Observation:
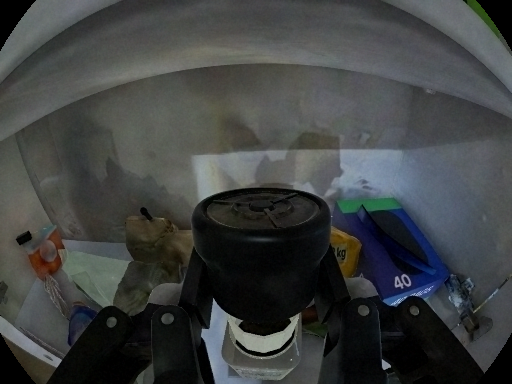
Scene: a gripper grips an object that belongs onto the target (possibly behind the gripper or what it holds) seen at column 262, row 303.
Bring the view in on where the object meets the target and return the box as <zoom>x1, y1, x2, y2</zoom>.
<zoom>150, 130, 390, 370</zoom>
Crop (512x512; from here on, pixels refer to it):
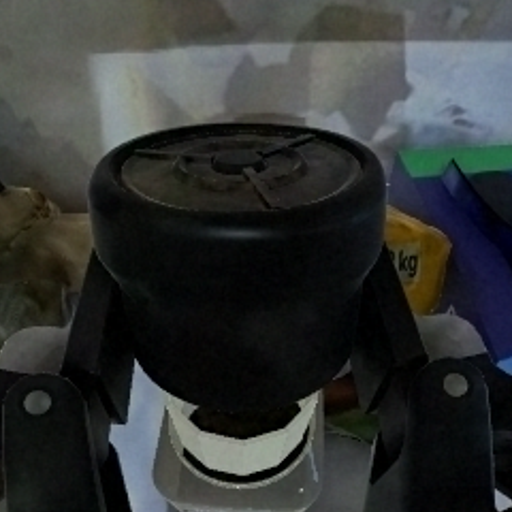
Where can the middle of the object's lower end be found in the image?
(243, 328)
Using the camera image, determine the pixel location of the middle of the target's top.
(240, 369)
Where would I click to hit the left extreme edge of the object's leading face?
(134, 326)
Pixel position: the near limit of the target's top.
(240, 445)
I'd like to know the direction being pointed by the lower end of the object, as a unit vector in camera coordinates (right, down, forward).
[0.03, 0.96, 0.26]
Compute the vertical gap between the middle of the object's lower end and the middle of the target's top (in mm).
21.7 mm
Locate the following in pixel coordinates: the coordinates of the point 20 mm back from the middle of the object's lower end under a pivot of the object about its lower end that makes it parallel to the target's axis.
(243, 269)
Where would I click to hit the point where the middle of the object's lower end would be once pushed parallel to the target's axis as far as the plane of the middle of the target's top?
(242, 371)
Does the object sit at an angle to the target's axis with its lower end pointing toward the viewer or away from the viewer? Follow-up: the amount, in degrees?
Toward, 17°
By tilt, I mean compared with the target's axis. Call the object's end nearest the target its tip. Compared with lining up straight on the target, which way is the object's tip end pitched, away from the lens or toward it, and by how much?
Toward the lens, 17°
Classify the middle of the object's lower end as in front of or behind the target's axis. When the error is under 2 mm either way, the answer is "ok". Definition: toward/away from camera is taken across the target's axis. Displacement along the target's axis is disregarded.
ok
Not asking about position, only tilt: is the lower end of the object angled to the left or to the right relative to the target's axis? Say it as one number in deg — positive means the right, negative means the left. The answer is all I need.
+1
